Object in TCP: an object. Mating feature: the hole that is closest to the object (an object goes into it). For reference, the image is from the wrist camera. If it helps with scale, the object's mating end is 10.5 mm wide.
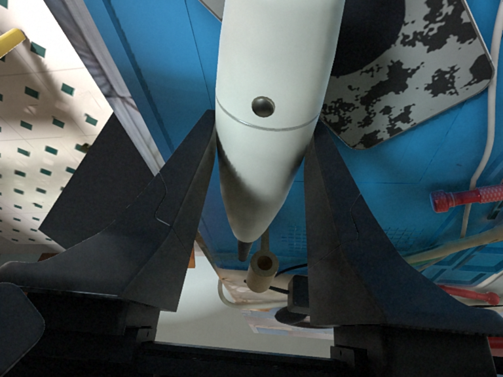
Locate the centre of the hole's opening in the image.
(264, 262)
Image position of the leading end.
(242, 257)
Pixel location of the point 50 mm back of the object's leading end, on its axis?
(248, 221)
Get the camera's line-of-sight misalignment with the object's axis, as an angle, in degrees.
24°
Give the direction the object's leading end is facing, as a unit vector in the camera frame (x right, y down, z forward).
[-0.09, 0.60, 0.79]
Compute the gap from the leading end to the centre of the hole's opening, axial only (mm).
8 mm
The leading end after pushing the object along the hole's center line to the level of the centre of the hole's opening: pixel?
(241, 262)
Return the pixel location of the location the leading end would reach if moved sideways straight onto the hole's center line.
(266, 258)
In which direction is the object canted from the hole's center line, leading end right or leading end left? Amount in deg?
right, 1°
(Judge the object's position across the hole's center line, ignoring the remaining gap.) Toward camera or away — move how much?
5 mm away from the camera.
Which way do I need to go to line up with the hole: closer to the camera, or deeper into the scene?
Deeper into the scene.
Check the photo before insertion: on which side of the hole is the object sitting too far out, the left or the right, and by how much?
The left, 16 mm
